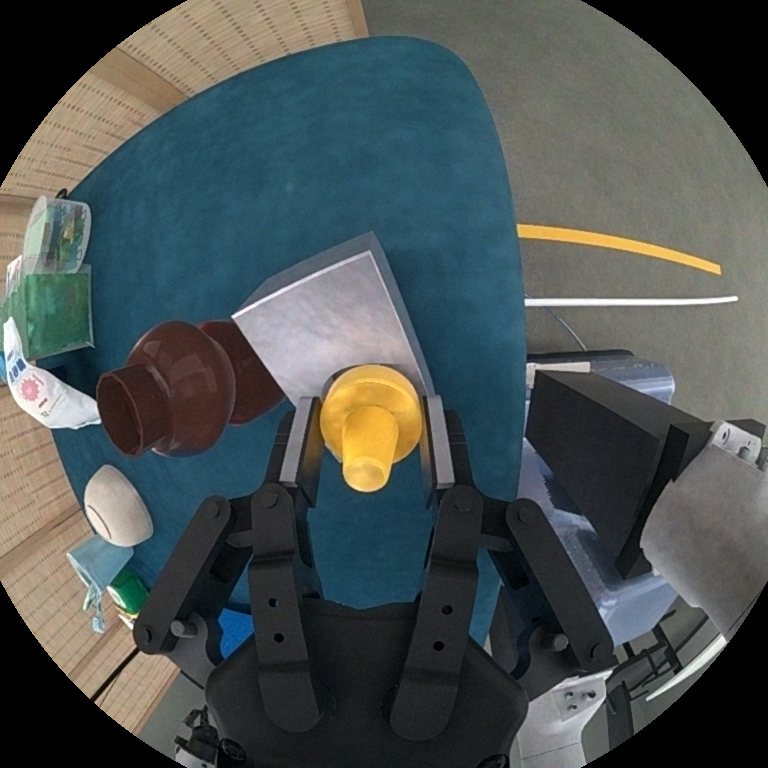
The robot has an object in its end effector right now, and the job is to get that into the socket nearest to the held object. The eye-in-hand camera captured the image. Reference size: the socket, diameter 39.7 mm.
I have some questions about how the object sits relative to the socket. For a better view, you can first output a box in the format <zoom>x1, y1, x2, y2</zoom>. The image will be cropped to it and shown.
<zoom>270, 270, 540, 540</zoom>
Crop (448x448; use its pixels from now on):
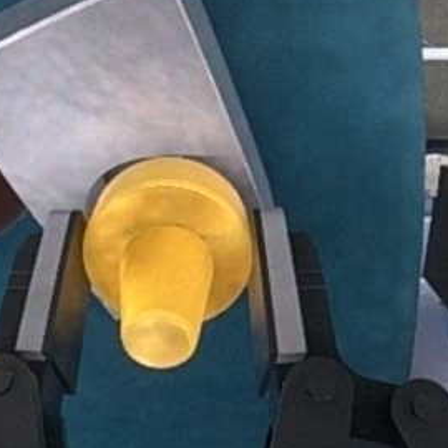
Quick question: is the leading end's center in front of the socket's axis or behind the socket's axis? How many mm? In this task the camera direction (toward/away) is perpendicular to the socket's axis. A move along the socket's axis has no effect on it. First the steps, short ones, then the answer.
Leading end at (170, 227), socket at (156, 217)
Gap along the axis ≈ 8.0 mm
Pushed straight in, it lands at (170, 207)
Its miss has a component of 10.9 px toward the viewer
Scale that way ≈ 2.82 px/mm
Offset = 10.9 / 2.82 = 3.9 mm
So: 3.9 mm in front
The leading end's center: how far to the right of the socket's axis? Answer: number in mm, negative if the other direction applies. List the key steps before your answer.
Leading end at (170, 227), socket at (156, 217)
Gap along the axis ≈ 8.0 mm
Pushed straight in, it lands at (170, 207)
Its miss has a component of 13.6 px to the right
Scale that way ≈ 3.72 px/mm
Offset = 13.6 / 3.72 = 3.7 mm
So: 3.7
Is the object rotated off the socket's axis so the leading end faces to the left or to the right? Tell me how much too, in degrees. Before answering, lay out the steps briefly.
Leading end at (170, 227)
30 mm back along its center line: (163, 295)
If it were straight, that would be at (168, 323)
The difference has a component of 6.3 px to the left
At about 4.86 px/mm, that's 6.3 / 4.86 = 1.3 mm
Its back end leans asin(1.3 / 30) = 2° that way, so its leading end points to the right
So: 2 degrees right
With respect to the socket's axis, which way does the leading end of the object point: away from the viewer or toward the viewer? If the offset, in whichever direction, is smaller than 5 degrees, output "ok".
away
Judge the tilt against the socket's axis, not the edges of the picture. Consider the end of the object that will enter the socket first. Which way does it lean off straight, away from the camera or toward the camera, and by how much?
Away from the camera, 15°
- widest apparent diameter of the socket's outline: 146 px
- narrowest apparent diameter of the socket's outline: 110 px
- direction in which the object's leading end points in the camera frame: [0.01, -0.39, 0.92]
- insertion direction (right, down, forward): [-0.02, -0.62, 0.79]
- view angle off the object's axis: 28 degrees
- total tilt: 15 degrees
